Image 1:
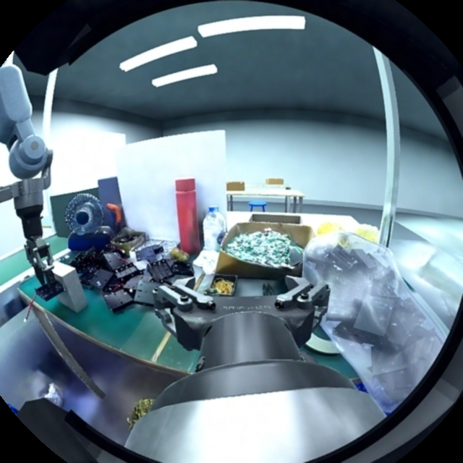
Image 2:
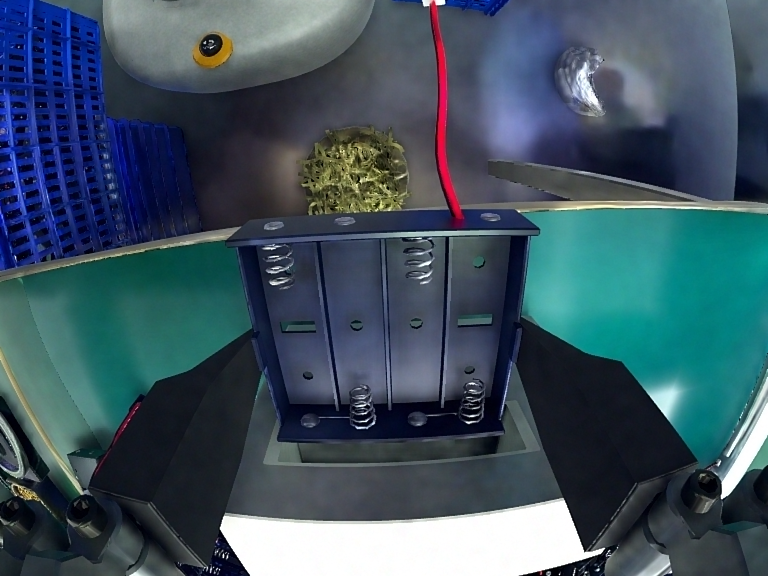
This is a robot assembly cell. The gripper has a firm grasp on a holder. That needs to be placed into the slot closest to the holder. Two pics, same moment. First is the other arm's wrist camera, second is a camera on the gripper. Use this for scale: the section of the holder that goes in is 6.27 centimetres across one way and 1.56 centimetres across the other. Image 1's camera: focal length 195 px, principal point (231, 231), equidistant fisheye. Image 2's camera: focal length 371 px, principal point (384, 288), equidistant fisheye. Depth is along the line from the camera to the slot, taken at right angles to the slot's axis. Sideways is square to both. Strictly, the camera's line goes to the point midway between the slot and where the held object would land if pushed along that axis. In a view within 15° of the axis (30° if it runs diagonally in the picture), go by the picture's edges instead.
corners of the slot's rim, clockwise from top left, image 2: (290, 413), (506, 403), (527, 449), (277, 461)
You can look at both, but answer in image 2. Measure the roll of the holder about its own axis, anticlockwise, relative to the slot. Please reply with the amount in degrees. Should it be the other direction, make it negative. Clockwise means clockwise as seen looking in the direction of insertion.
-1
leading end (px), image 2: (390, 424)
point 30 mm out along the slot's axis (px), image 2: (401, 344)
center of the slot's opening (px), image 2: (401, 435)
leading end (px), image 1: (57, 284)
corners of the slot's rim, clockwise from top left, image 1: (50, 276), (62, 282), (65, 290), (53, 283)
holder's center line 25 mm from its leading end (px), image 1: (50, 288)
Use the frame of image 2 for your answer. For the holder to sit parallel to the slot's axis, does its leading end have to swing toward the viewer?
yes
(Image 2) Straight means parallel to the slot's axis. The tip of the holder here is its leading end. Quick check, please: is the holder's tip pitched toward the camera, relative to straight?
No
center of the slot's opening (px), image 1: (57, 283)
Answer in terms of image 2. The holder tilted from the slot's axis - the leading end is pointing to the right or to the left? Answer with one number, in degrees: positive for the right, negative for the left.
1
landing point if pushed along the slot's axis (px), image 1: (58, 284)
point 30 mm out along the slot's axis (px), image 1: (48, 289)
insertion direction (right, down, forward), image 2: [0.03, 0.93, 0.37]
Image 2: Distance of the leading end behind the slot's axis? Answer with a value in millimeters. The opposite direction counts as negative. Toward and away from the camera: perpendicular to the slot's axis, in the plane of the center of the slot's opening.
2
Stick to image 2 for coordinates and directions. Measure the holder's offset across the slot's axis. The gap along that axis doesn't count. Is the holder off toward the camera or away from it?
away
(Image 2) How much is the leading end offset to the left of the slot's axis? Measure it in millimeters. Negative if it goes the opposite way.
3
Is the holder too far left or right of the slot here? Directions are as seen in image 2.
left
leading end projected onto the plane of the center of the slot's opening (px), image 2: (390, 430)
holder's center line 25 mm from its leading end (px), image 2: (387, 354)
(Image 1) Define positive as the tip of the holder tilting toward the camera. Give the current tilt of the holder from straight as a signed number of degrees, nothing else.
-2
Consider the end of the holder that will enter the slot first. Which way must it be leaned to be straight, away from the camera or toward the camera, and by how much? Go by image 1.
Toward the camera, 2°
